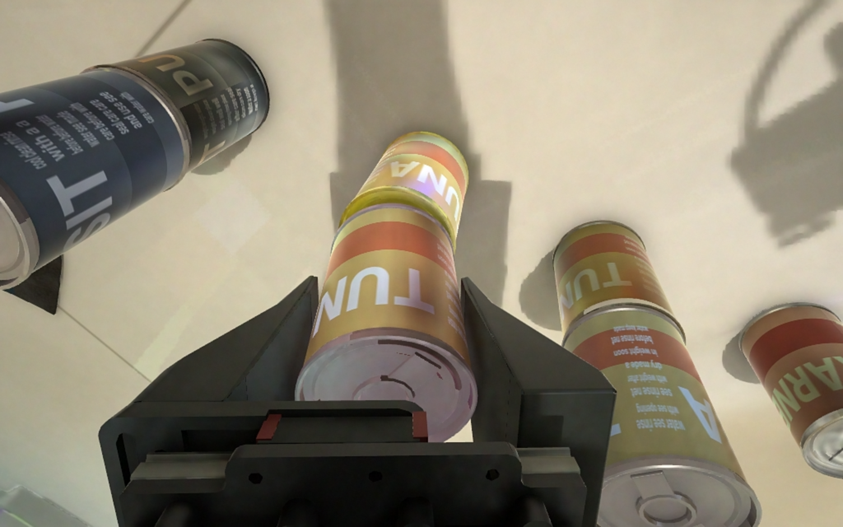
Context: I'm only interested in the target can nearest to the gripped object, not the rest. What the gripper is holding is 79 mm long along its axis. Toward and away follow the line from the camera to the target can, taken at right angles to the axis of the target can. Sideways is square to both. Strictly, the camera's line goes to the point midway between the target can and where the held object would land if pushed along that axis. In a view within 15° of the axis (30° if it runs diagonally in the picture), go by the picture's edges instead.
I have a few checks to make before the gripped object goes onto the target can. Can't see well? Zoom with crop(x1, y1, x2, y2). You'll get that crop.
crop(210, 130, 520, 440)
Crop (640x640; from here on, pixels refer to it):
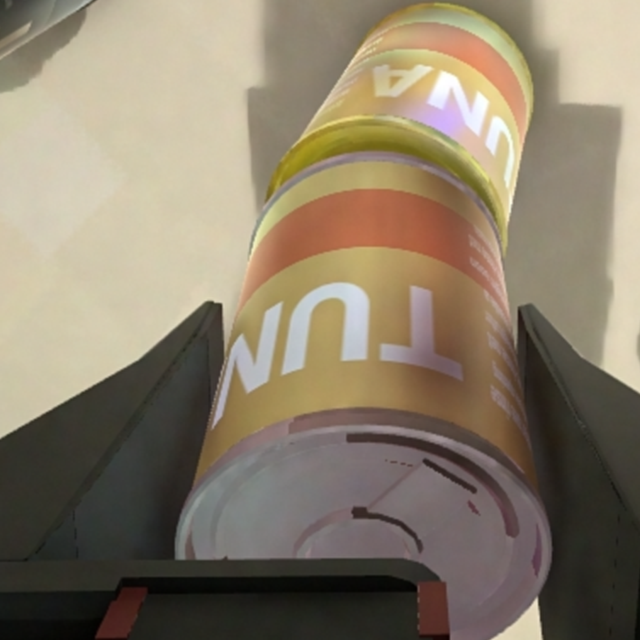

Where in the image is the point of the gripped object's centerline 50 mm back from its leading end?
[371, 427]

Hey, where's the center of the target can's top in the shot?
[383, 235]

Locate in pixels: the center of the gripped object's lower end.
[377, 263]

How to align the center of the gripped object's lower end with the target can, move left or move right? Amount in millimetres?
Left, 1 mm

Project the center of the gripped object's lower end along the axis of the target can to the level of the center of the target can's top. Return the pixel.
[383, 247]

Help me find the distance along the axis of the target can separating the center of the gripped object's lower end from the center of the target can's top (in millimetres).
6 mm

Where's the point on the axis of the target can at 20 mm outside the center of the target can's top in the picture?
[360, 285]

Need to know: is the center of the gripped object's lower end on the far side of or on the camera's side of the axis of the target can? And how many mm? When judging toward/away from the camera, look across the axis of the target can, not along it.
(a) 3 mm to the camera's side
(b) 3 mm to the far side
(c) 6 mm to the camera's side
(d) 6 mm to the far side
b

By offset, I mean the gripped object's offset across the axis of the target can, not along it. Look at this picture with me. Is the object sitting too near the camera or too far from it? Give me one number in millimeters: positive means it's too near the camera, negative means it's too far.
-3 mm

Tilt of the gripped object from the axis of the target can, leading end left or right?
Left

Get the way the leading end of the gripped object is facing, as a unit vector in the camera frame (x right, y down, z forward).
[-0.03, -0.57, 0.82]
